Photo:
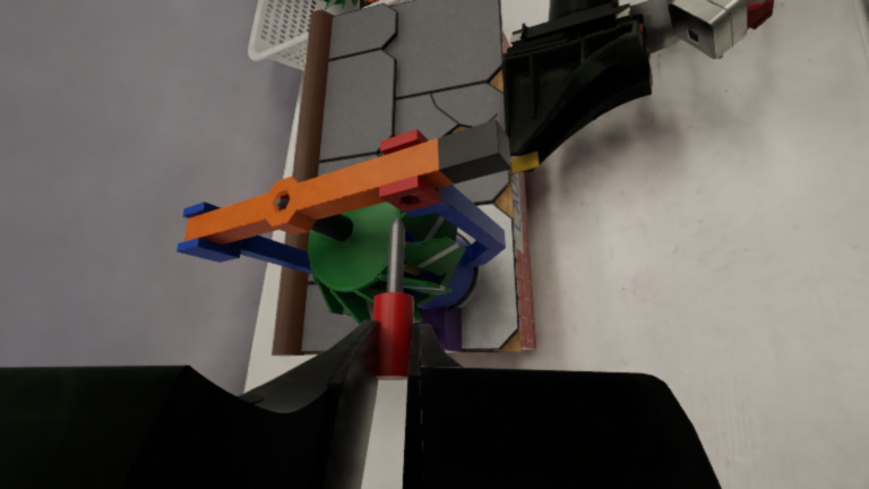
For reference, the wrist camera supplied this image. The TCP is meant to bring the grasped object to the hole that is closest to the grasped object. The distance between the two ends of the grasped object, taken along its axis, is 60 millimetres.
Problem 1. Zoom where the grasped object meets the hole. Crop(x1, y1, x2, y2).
crop(320, 140, 470, 290)
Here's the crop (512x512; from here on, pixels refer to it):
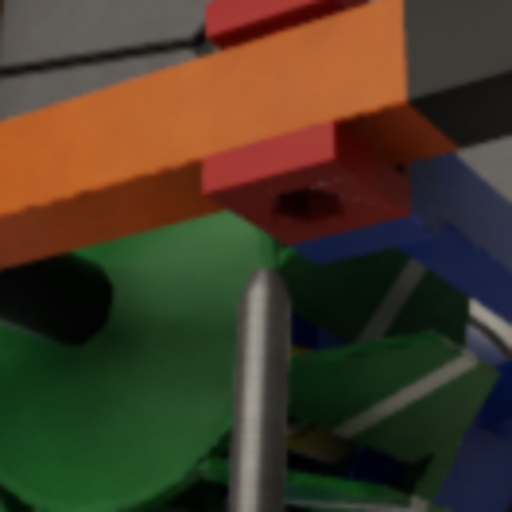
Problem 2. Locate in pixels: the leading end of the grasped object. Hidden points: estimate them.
[265, 272]
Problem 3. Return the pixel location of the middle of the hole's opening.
[307, 205]
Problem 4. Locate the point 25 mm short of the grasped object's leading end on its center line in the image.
[257, 477]
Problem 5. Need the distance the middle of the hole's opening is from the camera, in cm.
16.9 cm
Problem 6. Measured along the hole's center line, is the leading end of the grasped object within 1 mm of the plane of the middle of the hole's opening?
no
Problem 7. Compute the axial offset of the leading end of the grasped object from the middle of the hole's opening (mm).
8.8 mm
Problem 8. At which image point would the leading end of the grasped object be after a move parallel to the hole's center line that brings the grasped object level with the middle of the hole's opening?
[266, 202]
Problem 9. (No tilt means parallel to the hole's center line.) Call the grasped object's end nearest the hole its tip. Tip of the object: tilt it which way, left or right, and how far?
2° to the left
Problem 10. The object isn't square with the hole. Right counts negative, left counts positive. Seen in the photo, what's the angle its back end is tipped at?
2°
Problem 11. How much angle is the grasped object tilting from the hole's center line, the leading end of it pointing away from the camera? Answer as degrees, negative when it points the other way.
6
